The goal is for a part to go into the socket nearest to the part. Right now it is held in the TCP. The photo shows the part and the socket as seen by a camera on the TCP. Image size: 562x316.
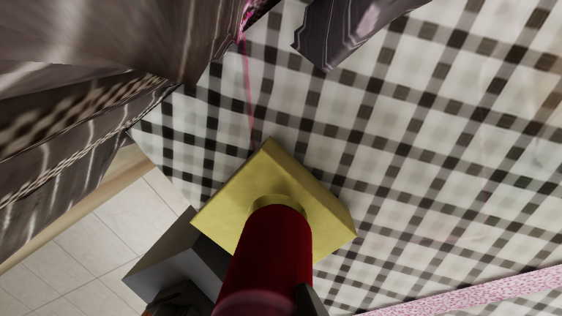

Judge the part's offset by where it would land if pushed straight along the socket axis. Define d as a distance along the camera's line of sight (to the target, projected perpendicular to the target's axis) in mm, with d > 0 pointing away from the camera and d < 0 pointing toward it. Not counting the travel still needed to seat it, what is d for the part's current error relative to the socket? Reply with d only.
-2
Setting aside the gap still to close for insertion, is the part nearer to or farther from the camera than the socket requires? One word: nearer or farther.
nearer
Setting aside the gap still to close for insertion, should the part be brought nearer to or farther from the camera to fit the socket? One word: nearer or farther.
farther
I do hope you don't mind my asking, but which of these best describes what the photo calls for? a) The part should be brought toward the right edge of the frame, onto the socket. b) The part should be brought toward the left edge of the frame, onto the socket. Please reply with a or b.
b
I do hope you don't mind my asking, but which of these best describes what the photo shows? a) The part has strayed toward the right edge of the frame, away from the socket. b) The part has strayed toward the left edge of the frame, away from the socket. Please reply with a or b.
a
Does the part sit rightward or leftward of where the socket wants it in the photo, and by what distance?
Rightward, 3 mm
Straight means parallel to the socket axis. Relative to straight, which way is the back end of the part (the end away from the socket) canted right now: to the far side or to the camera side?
Camera side
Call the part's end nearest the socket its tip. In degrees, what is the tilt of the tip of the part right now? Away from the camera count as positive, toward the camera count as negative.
+8°
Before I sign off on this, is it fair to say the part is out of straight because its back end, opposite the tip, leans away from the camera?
No
